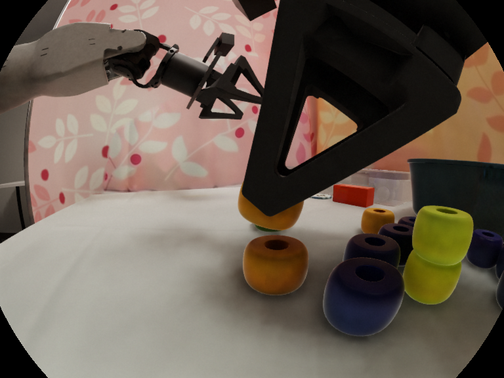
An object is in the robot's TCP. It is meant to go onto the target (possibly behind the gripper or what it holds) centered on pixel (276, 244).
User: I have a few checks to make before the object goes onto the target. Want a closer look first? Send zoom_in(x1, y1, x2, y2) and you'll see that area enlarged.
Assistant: zoom_in(200, 160, 350, 310)
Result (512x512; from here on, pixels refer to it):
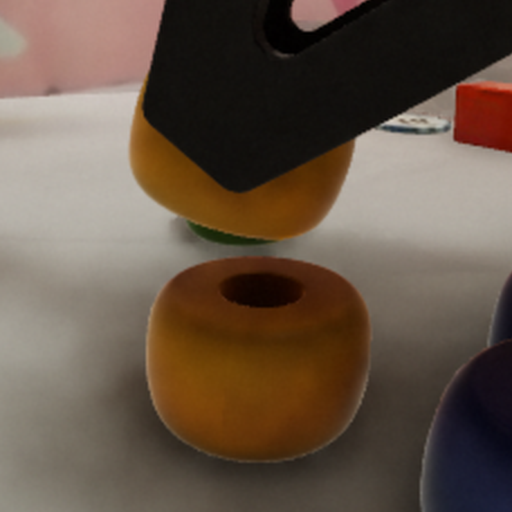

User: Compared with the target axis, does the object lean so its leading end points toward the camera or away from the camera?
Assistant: away

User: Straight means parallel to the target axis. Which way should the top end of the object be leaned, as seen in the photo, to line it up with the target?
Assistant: Left

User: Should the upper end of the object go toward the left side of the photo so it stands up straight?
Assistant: Yes

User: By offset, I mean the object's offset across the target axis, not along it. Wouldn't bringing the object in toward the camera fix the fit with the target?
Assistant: Yes
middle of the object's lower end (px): [223, 201]
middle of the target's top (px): [261, 288]
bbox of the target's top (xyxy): [159, 252, 363, 335]
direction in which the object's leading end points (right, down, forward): [-0.25, 0.95, 0.18]
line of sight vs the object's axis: 72.0 degrees
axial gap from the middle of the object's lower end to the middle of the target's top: 8.6 mm
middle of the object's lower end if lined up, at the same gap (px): [264, 222]
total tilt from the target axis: 14.9 degrees
